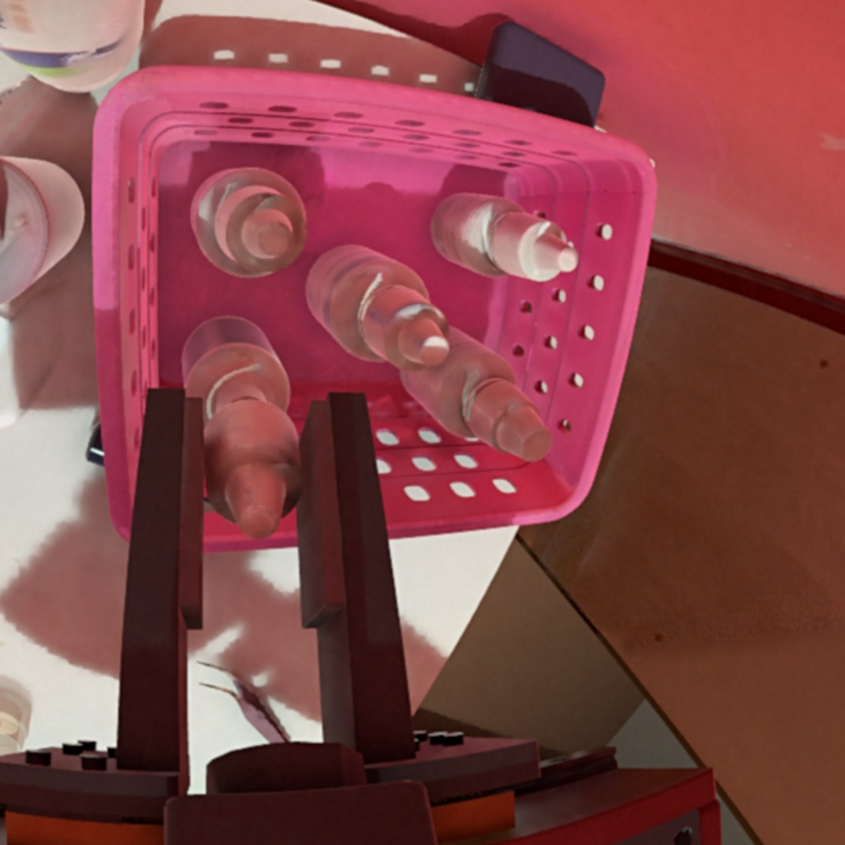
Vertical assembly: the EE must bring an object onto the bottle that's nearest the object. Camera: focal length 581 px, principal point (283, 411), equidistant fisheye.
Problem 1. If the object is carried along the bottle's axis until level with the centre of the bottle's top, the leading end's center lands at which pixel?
(234, 392)
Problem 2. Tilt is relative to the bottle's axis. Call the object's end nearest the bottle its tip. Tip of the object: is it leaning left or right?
Right.
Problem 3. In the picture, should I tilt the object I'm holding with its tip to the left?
Yes
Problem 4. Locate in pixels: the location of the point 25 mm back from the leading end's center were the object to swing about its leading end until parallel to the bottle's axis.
(269, 509)
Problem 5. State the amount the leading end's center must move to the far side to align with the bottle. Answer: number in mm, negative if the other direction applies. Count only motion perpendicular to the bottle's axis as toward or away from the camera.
8.4
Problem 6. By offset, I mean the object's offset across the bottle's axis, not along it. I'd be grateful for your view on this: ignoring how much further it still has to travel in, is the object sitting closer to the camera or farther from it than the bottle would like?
closer
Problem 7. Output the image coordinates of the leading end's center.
(249, 443)
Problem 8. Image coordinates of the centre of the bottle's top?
(245, 420)
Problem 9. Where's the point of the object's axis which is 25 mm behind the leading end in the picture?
(257, 510)
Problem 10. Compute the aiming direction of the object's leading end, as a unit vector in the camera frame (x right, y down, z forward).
[-0.10, -0.41, 0.91]
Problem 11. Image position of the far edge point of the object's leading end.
(261, 482)
